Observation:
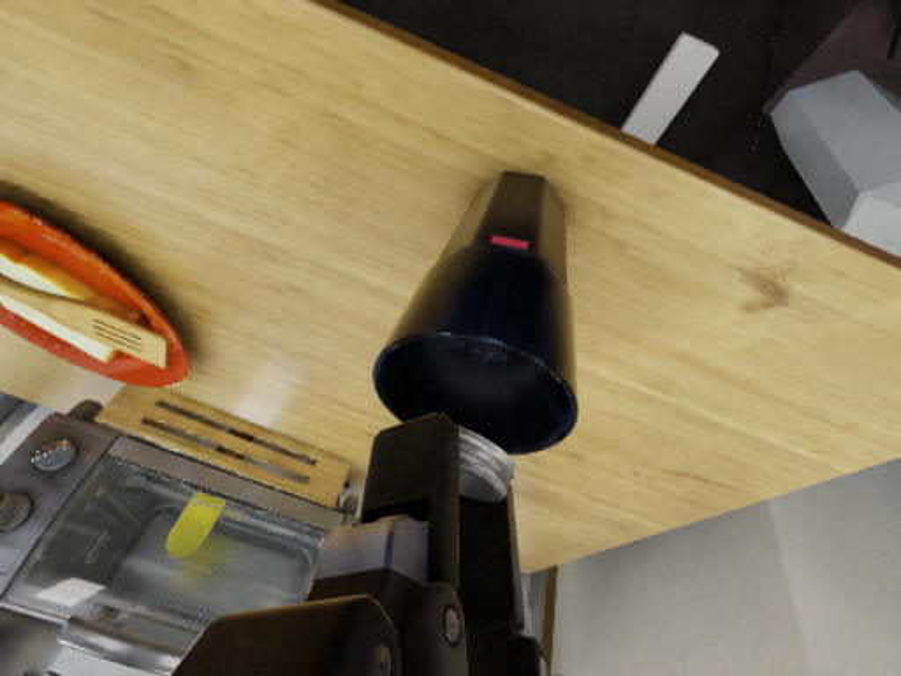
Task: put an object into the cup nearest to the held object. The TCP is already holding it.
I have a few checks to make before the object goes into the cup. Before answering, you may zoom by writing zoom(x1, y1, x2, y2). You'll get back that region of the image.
zoom(210, 50, 770, 610)
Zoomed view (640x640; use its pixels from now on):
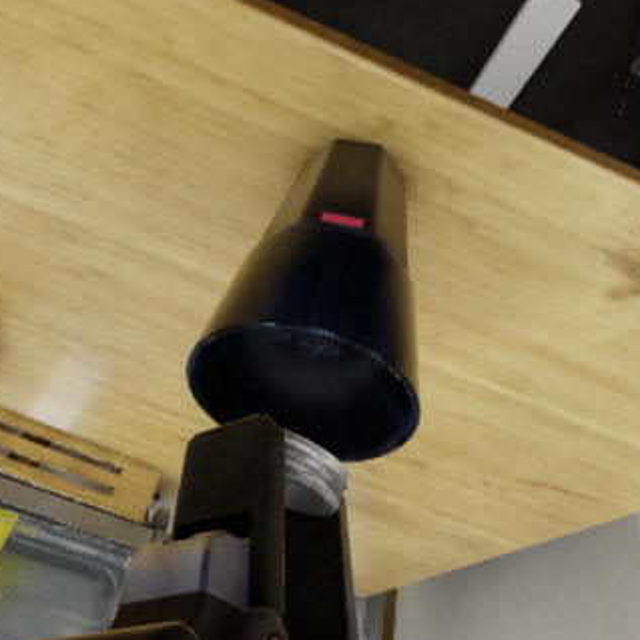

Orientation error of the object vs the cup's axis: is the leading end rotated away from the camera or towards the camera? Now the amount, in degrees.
towards, 9.1°

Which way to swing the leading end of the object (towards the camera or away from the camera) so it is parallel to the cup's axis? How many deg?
away, 9.1°

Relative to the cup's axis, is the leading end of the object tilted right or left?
right

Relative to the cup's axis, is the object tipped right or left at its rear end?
left

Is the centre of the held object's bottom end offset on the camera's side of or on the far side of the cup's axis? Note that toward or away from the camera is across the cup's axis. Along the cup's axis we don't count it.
camera's side

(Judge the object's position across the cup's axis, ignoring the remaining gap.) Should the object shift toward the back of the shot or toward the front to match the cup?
Toward the back

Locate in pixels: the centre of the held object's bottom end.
(288, 453)

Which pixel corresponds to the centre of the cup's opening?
(297, 404)

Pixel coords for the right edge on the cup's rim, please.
(409, 432)

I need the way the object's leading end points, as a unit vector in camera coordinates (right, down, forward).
[0.40, -0.77, 0.49]

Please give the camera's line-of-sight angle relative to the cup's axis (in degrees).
58.0°

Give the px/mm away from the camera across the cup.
1.6

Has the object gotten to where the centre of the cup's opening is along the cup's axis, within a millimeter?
no

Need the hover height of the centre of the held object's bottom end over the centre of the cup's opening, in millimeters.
30.7 mm

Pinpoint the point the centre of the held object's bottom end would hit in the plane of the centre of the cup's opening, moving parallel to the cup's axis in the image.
(311, 355)
